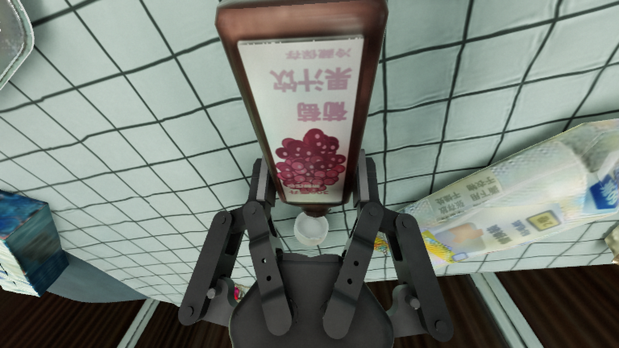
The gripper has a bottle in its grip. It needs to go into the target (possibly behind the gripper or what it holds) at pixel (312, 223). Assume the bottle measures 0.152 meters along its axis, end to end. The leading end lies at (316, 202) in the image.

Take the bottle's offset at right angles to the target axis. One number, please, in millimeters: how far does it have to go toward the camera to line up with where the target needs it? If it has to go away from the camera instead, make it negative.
-4 mm
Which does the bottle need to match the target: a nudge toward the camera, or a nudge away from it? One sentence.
It needs a nudge away from the camera.
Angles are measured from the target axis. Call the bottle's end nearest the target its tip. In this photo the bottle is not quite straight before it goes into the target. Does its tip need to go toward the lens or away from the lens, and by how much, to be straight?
Toward the lens, 16°
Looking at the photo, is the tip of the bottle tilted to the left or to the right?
To the right.
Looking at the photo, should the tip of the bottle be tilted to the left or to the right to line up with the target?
To the left.
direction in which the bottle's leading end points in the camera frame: [0.06, 0.60, 0.80]
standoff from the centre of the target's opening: 39 mm
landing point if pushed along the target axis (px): (309, 226)
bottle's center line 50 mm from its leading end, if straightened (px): (327, 160)
